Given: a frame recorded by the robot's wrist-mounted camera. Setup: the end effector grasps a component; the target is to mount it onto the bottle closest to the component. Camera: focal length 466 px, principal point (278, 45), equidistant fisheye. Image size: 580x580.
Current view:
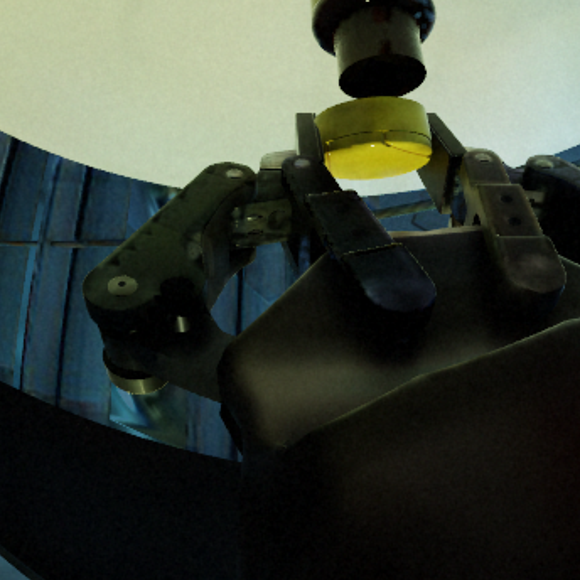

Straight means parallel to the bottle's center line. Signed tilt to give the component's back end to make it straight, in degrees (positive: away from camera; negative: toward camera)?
-5.2°
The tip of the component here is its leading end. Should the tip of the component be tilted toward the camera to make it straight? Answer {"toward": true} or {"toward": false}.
{"toward": false}
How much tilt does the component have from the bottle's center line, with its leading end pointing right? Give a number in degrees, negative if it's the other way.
0.8
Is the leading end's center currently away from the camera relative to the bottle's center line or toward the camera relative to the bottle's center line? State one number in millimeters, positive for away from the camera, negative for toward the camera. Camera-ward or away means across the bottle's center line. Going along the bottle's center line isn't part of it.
1.5
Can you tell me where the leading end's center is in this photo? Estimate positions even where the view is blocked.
(370, 119)
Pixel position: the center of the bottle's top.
(382, 79)
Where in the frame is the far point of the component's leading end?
(373, 137)
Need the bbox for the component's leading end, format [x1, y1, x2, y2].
[314, 96, 426, 138]
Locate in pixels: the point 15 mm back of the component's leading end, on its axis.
(374, 161)
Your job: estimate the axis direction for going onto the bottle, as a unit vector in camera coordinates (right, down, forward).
[0.00, -0.81, 0.59]
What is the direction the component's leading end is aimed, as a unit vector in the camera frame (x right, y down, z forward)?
[-0.01, -0.86, 0.51]
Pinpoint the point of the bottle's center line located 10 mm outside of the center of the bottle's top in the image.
(386, 103)
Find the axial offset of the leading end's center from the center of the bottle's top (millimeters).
14.7 mm
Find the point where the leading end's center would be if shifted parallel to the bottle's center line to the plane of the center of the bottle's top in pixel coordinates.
(366, 83)
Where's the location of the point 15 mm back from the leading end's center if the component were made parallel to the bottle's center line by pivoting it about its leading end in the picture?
(374, 159)
